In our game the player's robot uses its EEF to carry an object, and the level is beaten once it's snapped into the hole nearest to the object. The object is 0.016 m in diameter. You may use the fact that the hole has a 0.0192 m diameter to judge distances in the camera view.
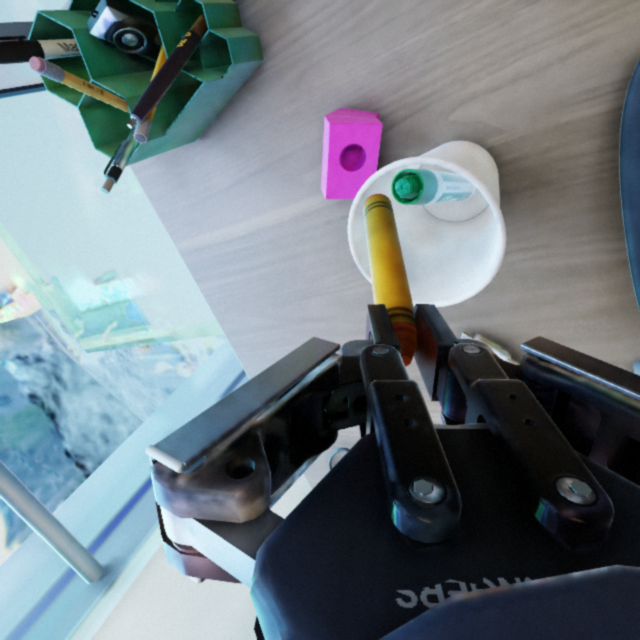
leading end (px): (377, 206)
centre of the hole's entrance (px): (352, 158)
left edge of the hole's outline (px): (339, 158)
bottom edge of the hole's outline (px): (352, 171)
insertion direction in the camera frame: [-0.15, -0.61, 0.77]
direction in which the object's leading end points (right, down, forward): [0.01, -0.70, 0.71]
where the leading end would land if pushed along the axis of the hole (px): (348, 159)
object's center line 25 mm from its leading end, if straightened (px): (389, 225)
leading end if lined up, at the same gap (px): (382, 204)
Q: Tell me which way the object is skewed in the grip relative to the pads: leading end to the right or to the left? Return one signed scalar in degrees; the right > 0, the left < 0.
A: 0
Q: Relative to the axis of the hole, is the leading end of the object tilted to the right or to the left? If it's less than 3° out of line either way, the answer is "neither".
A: right
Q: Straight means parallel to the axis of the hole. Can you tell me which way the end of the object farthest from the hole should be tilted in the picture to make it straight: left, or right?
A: Right
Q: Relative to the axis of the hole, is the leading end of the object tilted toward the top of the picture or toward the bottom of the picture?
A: up
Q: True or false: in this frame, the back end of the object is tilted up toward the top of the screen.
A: False
